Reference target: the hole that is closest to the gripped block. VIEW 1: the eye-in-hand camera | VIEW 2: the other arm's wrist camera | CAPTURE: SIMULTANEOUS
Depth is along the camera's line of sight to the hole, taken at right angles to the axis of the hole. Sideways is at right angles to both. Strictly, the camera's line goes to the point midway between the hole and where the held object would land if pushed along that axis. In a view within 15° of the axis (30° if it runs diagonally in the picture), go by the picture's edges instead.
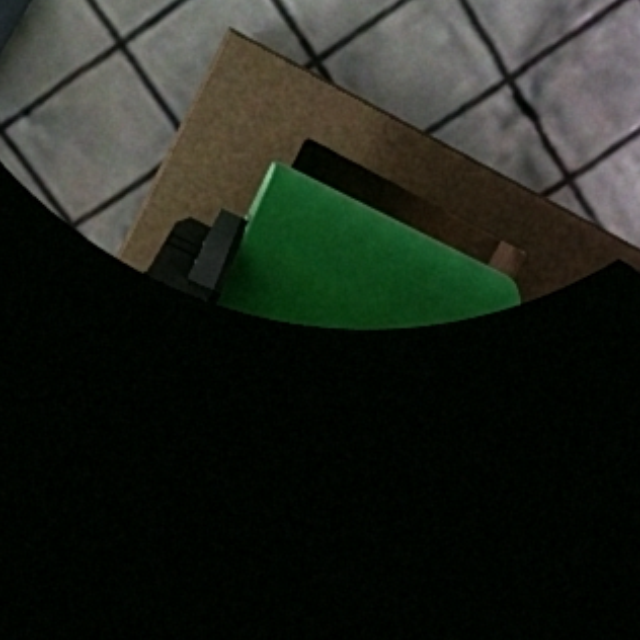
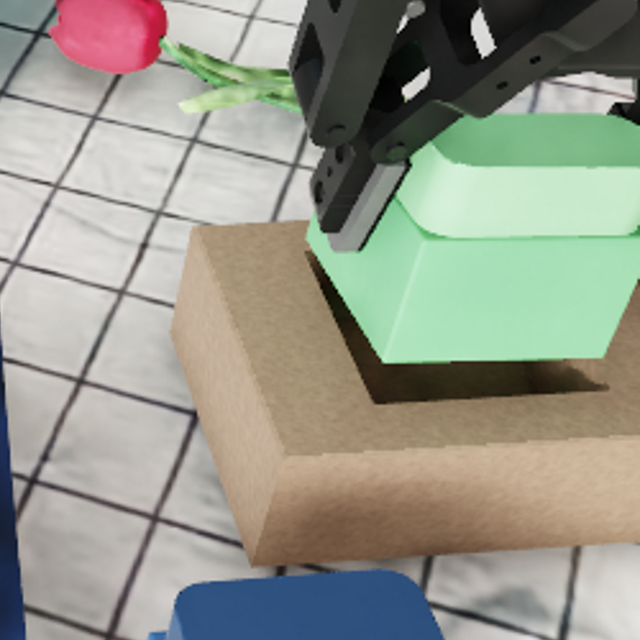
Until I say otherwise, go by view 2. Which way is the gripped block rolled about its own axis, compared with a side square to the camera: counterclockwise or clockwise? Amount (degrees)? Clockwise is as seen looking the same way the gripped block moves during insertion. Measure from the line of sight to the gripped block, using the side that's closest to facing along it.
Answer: Counterclockwise, 32 degrees
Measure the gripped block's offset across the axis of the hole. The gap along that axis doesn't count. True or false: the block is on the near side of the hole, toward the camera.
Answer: True
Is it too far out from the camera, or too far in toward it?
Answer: Too far in toward the camera, 7.5 mm.
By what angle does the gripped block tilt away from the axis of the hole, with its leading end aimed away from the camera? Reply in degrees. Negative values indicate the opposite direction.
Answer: -7
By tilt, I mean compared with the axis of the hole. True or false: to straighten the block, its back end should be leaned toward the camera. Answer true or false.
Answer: true
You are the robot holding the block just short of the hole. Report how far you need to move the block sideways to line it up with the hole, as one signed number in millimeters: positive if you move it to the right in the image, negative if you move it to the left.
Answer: +2.7 mm
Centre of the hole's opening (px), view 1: (359, 304)
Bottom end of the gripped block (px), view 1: (329, 323)
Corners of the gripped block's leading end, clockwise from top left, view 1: (273, 159), (490, 267), (382, 477), (164, 382)
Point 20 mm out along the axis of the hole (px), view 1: (361, 326)
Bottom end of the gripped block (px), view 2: (447, 295)
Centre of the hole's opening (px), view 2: (450, 317)
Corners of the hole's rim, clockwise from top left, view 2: (303, 250), (519, 238), (611, 390), (373, 404)
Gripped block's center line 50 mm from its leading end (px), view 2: (505, 134)
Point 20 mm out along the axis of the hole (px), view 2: (470, 263)
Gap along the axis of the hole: 12.8 mm
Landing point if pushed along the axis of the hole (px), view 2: (434, 330)
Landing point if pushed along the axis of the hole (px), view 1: (330, 309)
